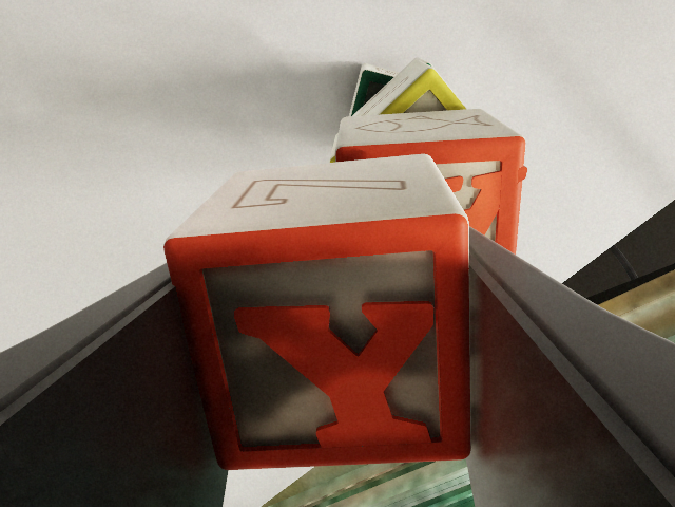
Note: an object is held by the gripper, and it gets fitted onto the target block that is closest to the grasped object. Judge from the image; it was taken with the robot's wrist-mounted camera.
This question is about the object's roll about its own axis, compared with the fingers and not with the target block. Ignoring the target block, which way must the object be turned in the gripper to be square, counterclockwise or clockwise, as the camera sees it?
It must be turned clockwise in the gripper.
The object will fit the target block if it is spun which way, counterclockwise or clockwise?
clockwise
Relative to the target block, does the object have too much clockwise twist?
No.
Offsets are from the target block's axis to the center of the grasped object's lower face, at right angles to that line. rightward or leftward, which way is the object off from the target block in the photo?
leftward
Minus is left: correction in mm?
14.9 mm
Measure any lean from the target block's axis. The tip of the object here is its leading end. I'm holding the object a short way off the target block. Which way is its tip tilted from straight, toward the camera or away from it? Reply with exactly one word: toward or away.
away
